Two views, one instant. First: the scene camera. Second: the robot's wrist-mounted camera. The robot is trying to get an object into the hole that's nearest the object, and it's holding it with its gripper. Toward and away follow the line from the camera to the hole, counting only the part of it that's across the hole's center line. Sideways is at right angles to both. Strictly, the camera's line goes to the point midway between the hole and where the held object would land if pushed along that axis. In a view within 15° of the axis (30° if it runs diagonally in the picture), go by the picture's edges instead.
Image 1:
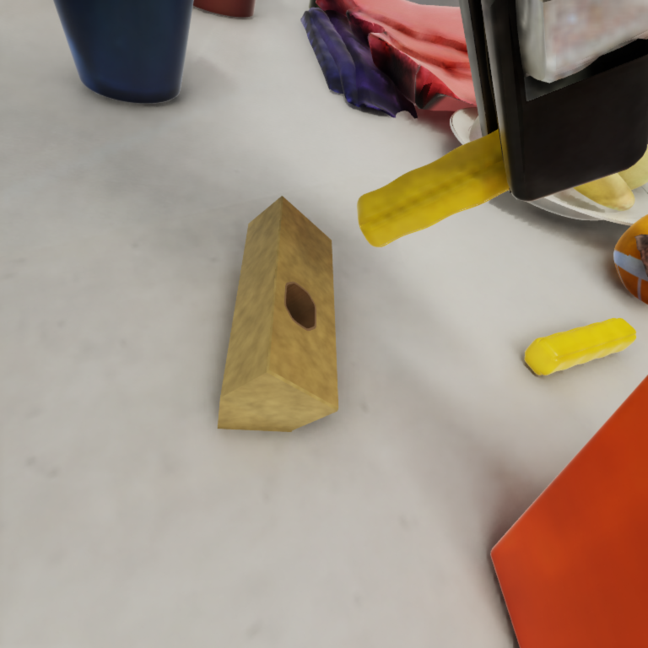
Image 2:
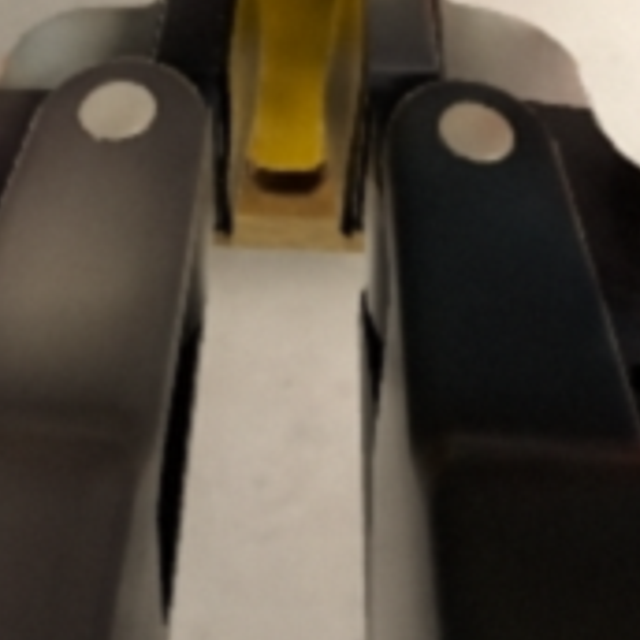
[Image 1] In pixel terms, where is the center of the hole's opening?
[300, 305]
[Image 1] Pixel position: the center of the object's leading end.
[363, 225]
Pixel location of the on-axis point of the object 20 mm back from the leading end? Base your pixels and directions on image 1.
[446, 186]
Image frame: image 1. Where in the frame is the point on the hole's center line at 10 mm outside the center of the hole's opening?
[327, 288]
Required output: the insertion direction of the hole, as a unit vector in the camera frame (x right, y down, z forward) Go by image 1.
[-0.75, 0.43, 0.50]
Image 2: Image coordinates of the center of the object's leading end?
[288, 145]
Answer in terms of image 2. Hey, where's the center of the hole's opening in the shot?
[288, 160]
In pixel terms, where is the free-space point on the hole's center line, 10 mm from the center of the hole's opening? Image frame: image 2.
[290, 136]
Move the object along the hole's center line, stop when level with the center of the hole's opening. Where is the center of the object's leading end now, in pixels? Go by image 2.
[283, 216]
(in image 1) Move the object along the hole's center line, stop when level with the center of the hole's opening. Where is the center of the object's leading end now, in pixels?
[275, 286]
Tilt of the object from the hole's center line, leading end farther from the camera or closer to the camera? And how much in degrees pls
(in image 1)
6° closer
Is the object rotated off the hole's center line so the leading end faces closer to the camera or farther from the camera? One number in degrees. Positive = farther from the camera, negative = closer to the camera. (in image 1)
-6
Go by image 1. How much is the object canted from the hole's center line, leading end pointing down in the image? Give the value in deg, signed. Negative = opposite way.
-9
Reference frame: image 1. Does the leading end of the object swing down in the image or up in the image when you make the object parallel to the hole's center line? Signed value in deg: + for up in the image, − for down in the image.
-9
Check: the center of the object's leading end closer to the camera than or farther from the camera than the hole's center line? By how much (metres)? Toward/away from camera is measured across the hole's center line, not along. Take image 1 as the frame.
0.0054 m closer
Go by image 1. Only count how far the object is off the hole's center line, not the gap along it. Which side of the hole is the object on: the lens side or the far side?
the lens side
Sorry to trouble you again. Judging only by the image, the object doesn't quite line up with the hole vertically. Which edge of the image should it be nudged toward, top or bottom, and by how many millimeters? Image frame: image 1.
Bottom, 8.3 mm
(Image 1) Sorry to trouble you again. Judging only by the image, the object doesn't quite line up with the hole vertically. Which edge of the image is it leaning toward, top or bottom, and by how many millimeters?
Top, 8.3 mm
